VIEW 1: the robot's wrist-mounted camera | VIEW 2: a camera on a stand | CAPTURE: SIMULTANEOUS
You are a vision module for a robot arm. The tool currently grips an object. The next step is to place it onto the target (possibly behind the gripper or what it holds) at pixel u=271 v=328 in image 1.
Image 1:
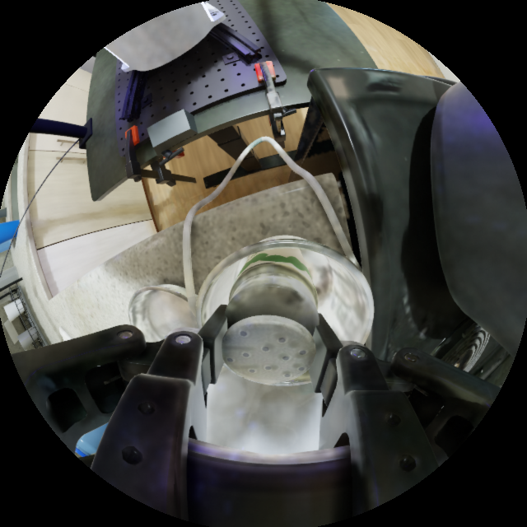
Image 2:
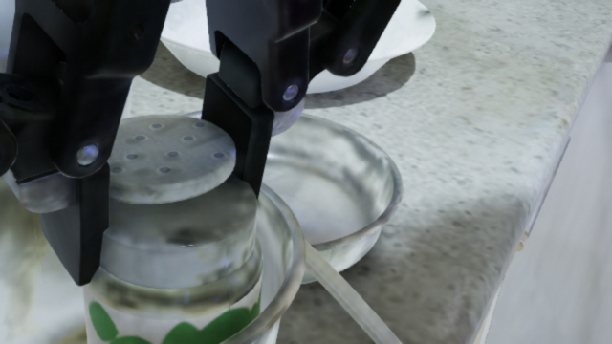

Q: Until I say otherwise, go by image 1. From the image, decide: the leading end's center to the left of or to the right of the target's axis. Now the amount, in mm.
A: 0.2 mm left
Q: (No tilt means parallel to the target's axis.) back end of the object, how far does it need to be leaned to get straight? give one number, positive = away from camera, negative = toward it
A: -3°
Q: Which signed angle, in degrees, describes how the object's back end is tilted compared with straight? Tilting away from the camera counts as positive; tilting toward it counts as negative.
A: +3°
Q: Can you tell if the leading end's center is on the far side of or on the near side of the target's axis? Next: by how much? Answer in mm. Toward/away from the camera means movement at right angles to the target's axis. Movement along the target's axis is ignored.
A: 8.1 mm to the far side
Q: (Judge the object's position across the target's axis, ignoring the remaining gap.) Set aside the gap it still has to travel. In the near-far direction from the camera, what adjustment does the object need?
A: Move it nearer the camera.
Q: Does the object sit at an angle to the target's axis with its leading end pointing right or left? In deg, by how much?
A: 1° left
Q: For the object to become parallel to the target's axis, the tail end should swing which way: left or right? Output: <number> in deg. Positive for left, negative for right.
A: 1
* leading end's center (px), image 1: (268, 350)
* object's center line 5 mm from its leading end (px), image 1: (267, 359)
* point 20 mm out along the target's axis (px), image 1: (267, 363)
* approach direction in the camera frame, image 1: [0.09, -0.30, 0.95]
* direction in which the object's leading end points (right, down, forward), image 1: [0.07, -0.35, 0.93]
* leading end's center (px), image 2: (156, 164)
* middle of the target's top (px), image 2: (174, 196)
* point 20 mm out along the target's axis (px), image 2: (174, 123)
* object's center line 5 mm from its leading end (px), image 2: (155, 146)
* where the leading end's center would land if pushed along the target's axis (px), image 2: (157, 182)
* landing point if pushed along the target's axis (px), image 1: (269, 342)
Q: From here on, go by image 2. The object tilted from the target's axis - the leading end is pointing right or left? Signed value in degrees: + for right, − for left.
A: 2
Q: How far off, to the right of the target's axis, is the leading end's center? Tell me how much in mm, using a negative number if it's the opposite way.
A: -4.1
